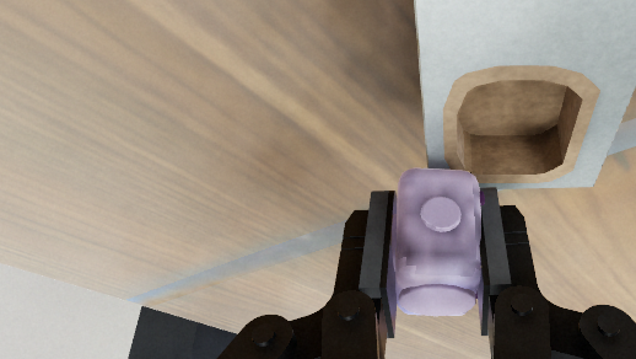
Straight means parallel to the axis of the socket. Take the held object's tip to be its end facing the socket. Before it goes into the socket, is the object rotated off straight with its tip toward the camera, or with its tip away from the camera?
It's rotated with its tip away from the camera.
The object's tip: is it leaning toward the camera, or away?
away
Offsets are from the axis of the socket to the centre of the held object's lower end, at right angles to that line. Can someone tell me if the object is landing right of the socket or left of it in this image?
It's landing left of it.
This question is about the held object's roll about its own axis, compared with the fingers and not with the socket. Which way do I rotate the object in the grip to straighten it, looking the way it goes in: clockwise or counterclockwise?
counterclockwise
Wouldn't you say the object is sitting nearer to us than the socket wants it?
No
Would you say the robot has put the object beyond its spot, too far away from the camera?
Yes
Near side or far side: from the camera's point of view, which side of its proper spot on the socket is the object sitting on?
Far side
